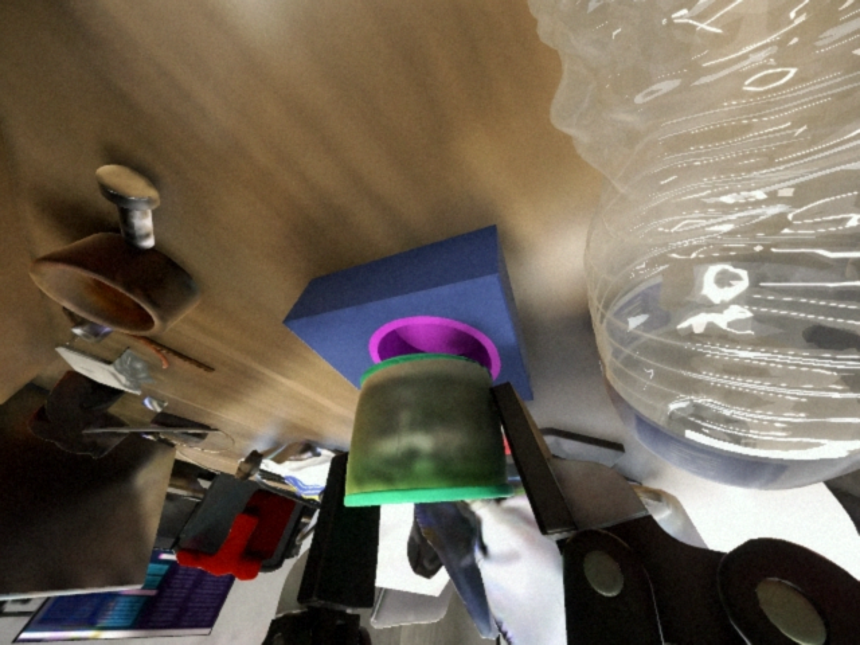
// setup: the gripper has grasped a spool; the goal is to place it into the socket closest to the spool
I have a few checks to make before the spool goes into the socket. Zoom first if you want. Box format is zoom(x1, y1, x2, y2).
zoom(320, 220, 640, 540)
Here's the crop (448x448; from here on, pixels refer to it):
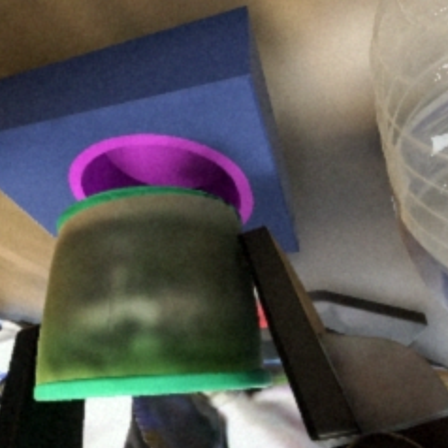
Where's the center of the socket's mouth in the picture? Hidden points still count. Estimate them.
[160, 199]
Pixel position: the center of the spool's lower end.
[150, 230]
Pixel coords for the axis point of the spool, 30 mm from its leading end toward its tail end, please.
[155, 360]
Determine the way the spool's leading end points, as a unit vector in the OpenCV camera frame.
[-0.04, -0.81, 0.59]
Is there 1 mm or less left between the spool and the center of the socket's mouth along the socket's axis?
No
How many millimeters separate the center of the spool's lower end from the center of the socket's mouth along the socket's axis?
16.0 mm
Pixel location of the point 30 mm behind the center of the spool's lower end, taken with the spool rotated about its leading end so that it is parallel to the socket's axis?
[130, 356]
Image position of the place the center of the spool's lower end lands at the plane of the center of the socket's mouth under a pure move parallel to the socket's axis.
[158, 182]
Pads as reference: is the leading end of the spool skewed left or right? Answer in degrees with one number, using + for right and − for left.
+11.5
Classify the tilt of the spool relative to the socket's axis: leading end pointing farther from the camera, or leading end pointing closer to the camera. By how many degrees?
Closer, 4.8°
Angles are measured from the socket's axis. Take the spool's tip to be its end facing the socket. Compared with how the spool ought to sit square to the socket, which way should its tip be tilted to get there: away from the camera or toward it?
Away from the camera
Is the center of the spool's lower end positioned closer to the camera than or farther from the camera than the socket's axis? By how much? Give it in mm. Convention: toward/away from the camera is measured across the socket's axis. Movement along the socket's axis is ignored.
Closer, 9.1 mm
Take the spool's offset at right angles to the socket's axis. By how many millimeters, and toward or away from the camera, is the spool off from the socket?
9.1 mm toward the camera.
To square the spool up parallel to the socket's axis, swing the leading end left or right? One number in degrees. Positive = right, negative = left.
+10.5
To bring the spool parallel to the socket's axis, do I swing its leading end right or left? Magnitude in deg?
Right, 10.5°
